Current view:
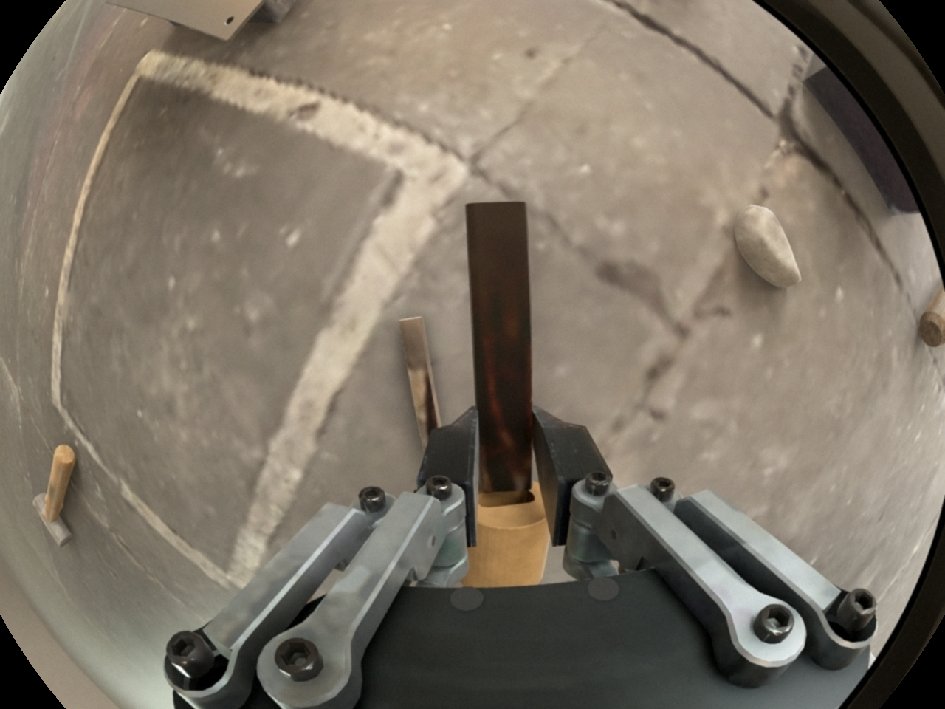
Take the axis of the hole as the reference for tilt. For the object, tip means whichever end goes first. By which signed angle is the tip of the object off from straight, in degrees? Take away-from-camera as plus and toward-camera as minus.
+2°

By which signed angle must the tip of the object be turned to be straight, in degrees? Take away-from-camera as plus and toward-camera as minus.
-2°

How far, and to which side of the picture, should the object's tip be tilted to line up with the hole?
5° to the left

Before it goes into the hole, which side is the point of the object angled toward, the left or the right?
It's angled toward the right.

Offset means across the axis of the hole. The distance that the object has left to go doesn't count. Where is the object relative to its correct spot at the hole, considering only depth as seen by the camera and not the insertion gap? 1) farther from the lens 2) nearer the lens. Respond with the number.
1

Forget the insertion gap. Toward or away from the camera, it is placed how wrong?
Too far away from the camera

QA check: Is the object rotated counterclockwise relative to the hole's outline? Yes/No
No

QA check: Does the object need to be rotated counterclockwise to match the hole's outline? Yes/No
Yes

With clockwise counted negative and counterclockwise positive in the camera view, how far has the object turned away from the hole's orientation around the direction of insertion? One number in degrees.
-15°
